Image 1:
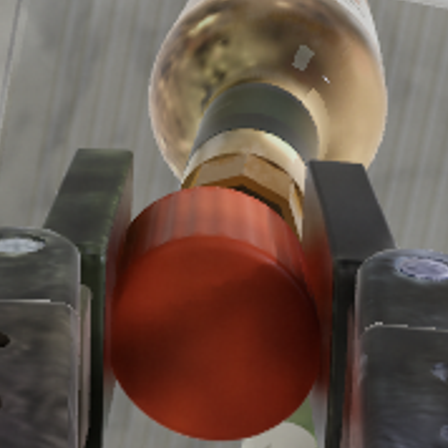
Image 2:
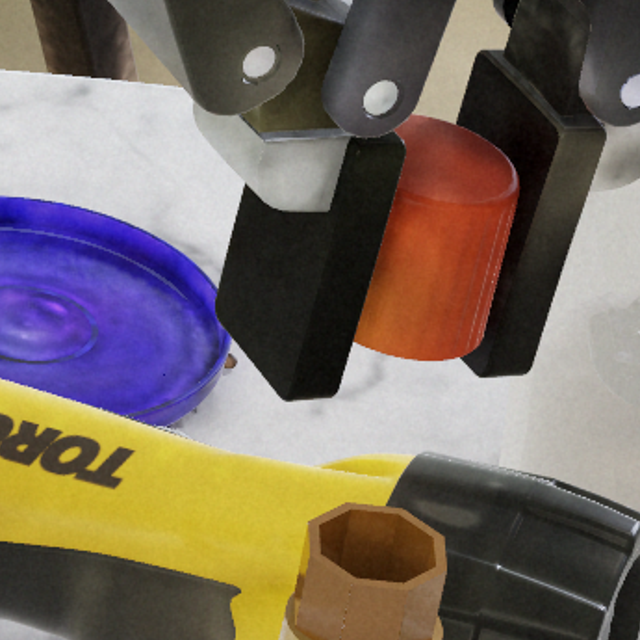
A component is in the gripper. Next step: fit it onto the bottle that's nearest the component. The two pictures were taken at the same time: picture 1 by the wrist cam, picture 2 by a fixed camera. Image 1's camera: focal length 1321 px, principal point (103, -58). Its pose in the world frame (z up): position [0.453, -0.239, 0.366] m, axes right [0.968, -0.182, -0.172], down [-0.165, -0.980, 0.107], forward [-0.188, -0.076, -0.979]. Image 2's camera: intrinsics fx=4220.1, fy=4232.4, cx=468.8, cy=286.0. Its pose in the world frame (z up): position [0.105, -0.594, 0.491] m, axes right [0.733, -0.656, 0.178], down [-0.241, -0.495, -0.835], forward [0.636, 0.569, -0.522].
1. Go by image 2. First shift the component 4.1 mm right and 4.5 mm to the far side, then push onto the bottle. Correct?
No. That move goes the wrong way. Tilt the component's rear end 6° left and 2° to the near side, pivoting on its leading end. Move the component 4.1 mm right and 4.5 mm to the near side. Then slide it straight on.
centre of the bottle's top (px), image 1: (235, 239)
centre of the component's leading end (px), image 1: (211, 278)
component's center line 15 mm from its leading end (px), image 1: (213, 333)
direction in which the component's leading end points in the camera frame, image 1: [0.07, -0.14, 0.99]
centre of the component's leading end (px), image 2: (392, 309)
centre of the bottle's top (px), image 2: (377, 546)
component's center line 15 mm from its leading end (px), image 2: (425, 207)
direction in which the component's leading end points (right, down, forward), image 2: [-0.28, 0.83, 0.49]
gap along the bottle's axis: 32.2 mm
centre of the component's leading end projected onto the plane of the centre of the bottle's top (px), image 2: (350, 519)
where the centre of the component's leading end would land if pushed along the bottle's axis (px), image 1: (232, 197)
